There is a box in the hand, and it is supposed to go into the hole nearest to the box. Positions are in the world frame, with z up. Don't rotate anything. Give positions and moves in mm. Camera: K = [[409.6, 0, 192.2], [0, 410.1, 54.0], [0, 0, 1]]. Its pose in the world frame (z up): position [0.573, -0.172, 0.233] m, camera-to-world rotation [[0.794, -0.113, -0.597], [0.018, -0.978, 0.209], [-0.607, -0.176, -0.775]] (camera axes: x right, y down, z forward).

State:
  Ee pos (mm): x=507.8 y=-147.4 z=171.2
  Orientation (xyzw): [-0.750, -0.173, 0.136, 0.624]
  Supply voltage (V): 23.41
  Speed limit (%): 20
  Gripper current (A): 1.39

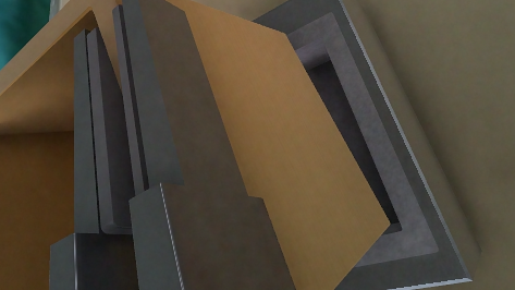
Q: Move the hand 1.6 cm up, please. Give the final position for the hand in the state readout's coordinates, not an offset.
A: x=507.8 y=-147.4 z=187.2
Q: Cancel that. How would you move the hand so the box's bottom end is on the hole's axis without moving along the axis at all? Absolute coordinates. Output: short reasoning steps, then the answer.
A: Now at x=507.8 y=-147.4 z=171.2
Move by x=-0.7 y=2.1 z=0.0
x: 507.8 - 0.7 = 507.1
y: -147.4 + 2.1 = -145.3
z: 171.2 + 0.0 = 171.2
Final answer: x=507.1 y=-145.3 z=171.2
